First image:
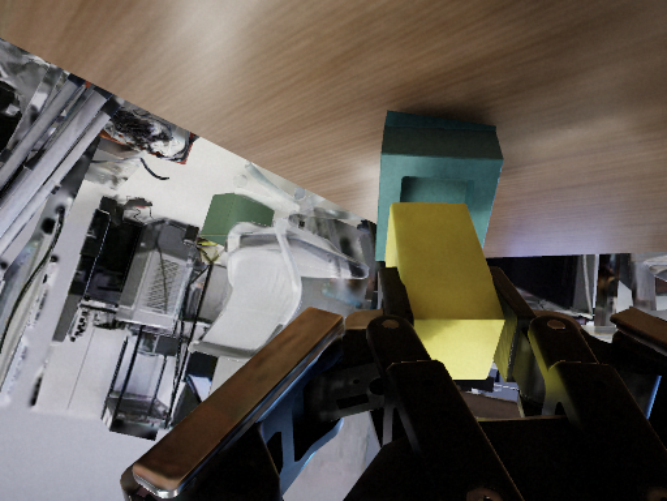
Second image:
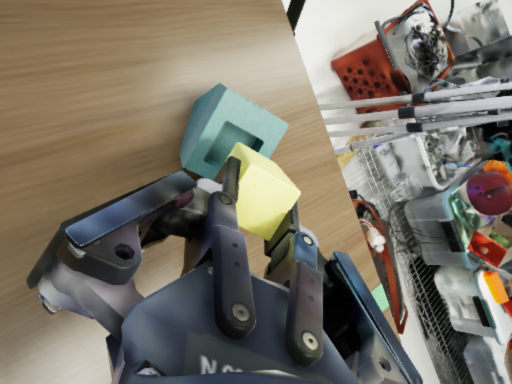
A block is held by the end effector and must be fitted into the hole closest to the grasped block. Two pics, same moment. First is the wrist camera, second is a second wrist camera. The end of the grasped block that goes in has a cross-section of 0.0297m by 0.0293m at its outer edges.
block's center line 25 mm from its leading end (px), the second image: (250, 184)
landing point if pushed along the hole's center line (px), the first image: (423, 198)
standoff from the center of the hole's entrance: 25.2 mm
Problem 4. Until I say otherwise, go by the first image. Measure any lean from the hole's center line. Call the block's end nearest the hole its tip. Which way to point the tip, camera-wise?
Away from the camera.
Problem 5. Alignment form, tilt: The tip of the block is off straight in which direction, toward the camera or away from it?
The tip is off straight by 2° toward the camera.
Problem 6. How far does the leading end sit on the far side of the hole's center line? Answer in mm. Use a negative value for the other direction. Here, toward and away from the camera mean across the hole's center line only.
-5.7
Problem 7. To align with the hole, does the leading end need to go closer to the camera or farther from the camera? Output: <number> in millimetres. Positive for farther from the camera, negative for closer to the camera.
5.7
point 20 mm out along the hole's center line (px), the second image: (240, 159)
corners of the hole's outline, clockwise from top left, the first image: (402, 175), (475, 180), (463, 238), (396, 233)
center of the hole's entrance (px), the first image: (434, 208)
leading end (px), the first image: (423, 232)
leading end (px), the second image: (245, 173)
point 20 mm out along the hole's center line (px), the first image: (435, 235)
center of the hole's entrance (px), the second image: (234, 151)
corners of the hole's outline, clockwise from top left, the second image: (225, 119), (264, 141), (241, 180), (202, 161)
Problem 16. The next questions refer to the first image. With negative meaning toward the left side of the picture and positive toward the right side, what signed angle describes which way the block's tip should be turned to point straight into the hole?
+7°
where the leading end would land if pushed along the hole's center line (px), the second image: (237, 161)
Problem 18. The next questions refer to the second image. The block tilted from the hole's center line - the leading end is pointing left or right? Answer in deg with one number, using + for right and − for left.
6
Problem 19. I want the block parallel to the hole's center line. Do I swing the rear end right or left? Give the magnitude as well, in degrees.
6 degrees right
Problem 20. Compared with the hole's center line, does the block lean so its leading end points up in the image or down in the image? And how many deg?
5 degrees down
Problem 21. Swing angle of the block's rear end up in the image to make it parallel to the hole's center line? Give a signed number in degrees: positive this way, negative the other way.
-5
